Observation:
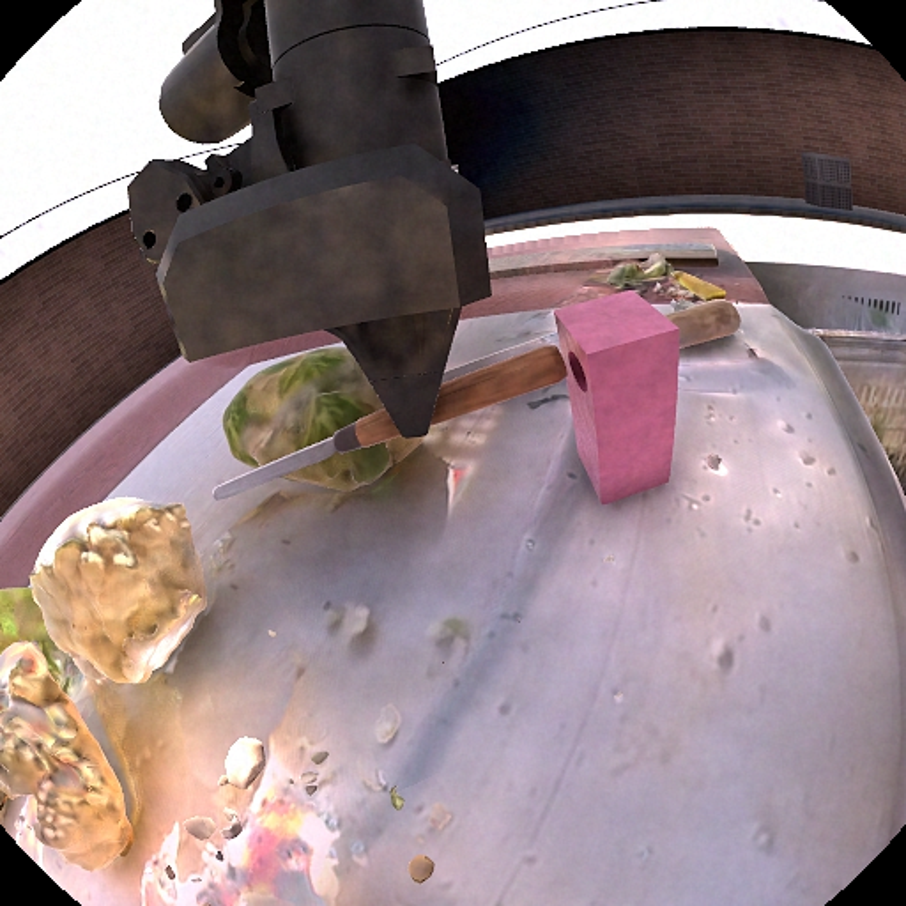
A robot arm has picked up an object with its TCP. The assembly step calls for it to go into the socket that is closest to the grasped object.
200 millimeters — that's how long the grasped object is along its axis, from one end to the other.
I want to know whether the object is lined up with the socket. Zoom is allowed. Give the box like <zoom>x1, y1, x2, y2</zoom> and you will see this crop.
<zoom>370, 250, 610, 490</zoom>
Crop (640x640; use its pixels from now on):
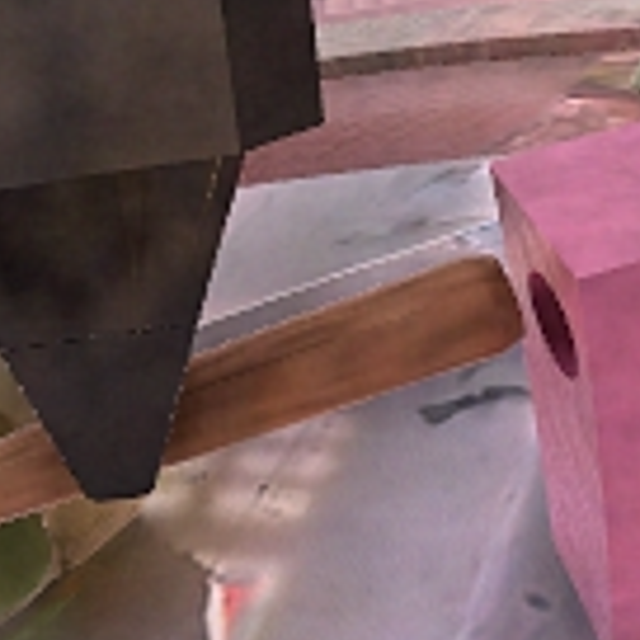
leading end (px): [513, 293]
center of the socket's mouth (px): [552, 324]
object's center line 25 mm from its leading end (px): [369, 343]
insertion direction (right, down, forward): [0.95, -0.30, -0.14]
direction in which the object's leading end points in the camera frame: [0.93, -0.32, -0.18]
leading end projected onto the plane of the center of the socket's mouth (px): [527, 289]
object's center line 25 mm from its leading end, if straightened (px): [367, 338]
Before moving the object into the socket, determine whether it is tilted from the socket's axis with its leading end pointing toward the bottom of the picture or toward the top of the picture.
up
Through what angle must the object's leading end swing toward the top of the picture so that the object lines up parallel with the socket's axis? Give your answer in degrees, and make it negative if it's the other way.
-2
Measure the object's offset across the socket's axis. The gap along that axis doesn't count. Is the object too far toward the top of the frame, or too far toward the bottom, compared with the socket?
Too far toward the top
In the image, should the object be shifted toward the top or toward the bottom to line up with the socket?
Toward the bottom
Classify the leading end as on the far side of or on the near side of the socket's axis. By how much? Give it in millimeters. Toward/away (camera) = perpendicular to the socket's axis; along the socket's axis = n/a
Unclear from this view: somewhere between 1 mm to the far side and 16 mm to the far side. A closer look or another angle would help.
